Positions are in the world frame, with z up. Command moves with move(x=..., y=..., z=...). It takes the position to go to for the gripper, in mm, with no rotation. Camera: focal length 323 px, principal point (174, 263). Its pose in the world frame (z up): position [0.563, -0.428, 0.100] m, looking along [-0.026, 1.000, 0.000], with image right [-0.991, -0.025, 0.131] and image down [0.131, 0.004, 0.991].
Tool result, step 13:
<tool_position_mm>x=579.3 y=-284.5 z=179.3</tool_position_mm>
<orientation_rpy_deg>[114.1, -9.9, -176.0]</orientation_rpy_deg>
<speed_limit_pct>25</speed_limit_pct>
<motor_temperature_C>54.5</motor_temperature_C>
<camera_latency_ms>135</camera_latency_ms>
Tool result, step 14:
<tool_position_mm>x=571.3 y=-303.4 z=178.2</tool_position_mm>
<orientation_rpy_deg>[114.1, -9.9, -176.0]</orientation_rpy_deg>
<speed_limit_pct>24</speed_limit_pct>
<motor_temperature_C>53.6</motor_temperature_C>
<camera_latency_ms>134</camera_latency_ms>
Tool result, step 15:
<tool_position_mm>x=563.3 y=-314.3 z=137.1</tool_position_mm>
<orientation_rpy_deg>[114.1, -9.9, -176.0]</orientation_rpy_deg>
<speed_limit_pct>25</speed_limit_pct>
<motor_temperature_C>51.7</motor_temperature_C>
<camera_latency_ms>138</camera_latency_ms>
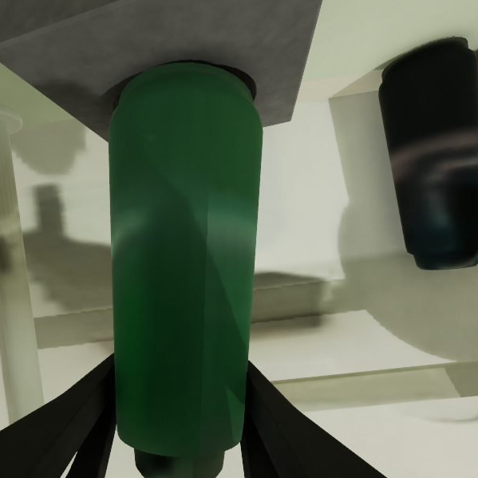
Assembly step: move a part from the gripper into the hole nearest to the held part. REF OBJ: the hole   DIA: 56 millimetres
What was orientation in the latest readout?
[114.1, -9.9, -176.0]
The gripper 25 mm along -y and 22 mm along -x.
move(x=541.3, y=-339.3, z=137.1)
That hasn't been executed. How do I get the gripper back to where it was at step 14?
move(x=571.3, y=-303.4, z=178.2)
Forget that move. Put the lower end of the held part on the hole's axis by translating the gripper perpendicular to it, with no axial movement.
move(x=562.9, y=-306.6, z=137.1)
